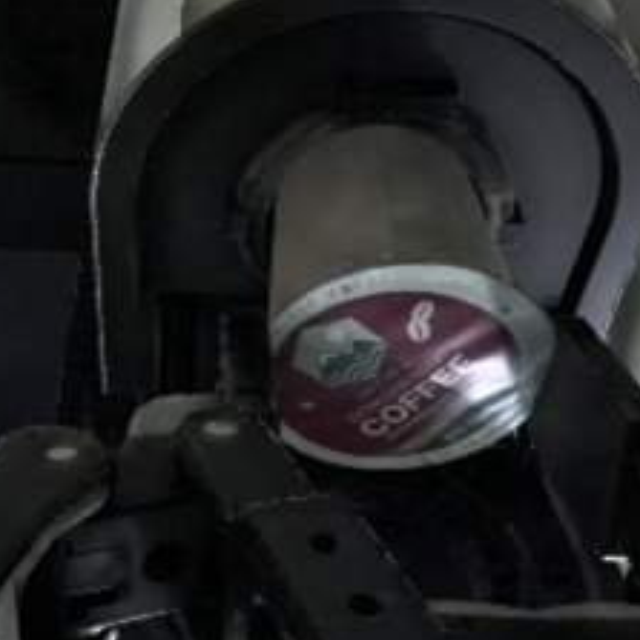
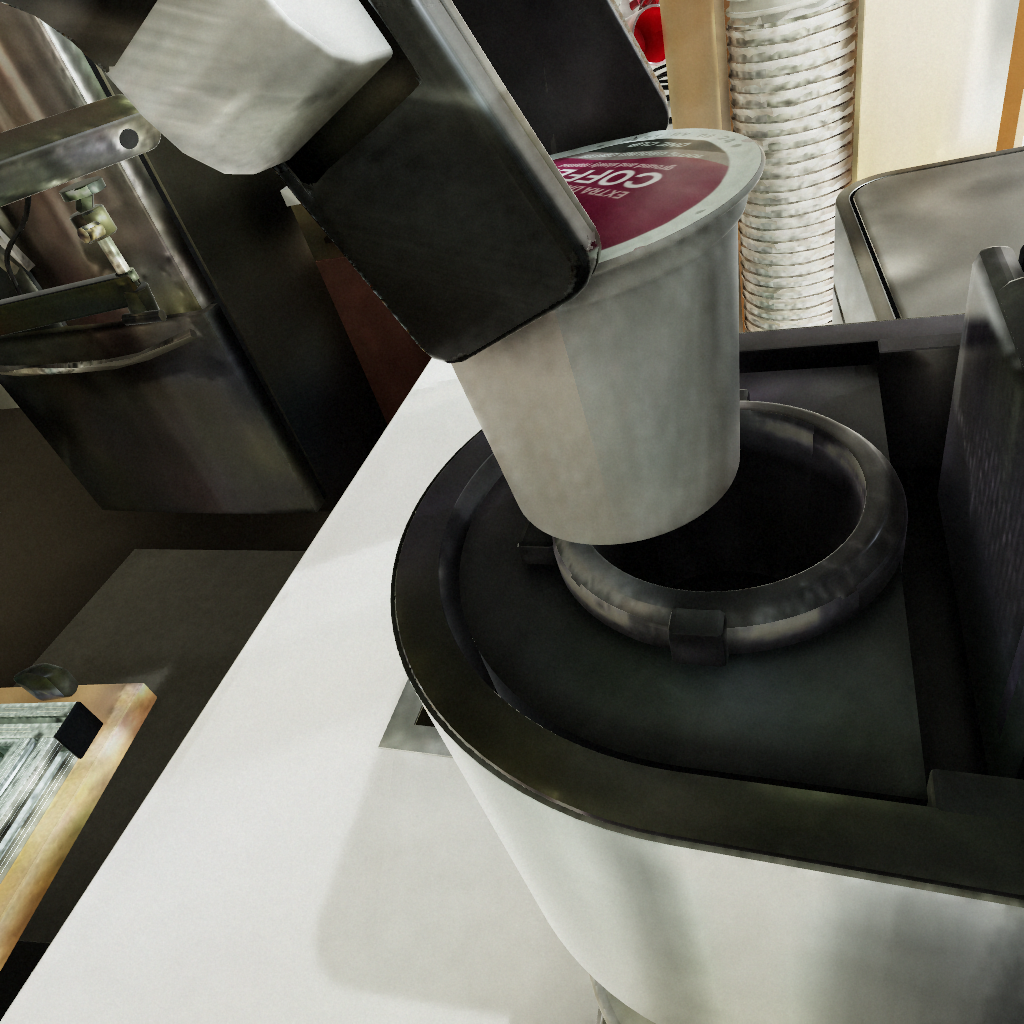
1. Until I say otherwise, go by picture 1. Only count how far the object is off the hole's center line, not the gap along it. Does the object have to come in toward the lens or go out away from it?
out

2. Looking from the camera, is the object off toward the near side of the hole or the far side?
Near side

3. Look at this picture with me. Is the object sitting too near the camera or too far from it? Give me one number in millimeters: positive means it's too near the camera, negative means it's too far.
+14.1 mm

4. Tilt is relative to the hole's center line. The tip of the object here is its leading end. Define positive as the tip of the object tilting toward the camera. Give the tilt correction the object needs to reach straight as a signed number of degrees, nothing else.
2
